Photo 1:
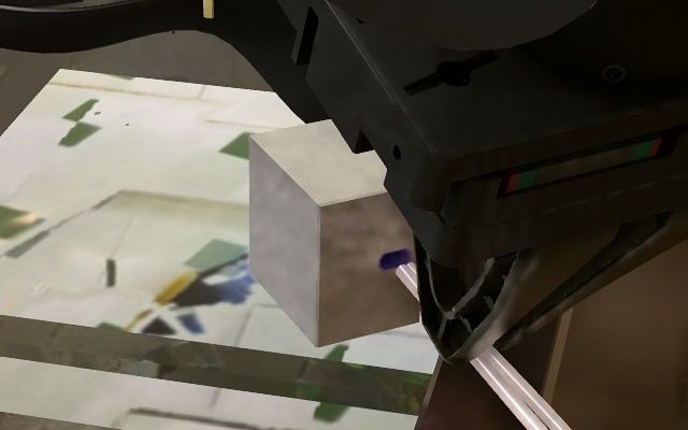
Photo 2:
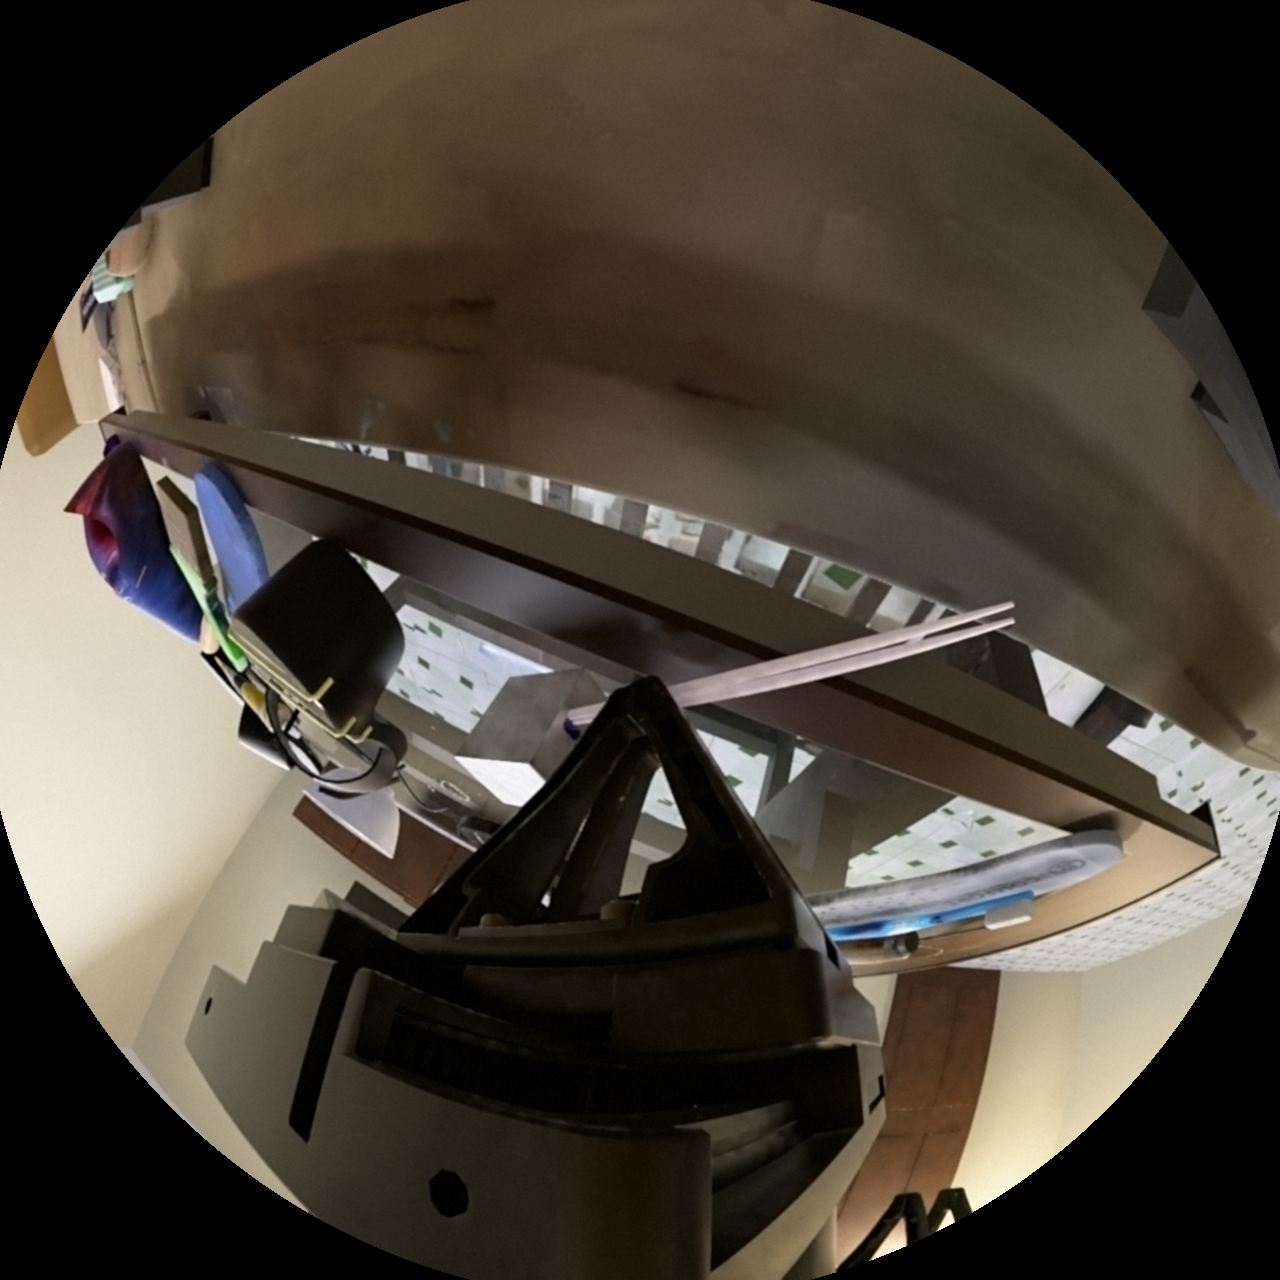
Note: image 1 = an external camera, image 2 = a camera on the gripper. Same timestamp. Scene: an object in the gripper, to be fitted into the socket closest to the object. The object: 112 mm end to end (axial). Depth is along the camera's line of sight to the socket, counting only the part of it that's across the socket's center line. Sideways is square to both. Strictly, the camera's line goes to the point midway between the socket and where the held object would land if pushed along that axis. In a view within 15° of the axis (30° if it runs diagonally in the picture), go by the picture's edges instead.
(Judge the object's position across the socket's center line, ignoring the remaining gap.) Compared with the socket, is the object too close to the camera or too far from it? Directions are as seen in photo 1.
Too far

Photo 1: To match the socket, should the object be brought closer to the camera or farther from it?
Closer

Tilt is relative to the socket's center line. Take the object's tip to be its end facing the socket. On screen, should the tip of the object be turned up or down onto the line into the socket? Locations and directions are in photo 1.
down

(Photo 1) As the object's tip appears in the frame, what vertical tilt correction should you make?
Tip tilted down

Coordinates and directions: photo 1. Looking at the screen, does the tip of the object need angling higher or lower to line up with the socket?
Lower

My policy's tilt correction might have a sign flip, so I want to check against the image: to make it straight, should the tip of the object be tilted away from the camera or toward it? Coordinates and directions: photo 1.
The tip should be tilted away from the camera.

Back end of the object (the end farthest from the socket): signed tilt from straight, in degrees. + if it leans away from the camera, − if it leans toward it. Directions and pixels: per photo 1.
7°

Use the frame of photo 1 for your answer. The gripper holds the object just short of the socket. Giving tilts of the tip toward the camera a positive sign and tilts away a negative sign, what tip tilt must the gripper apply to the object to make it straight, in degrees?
-7°
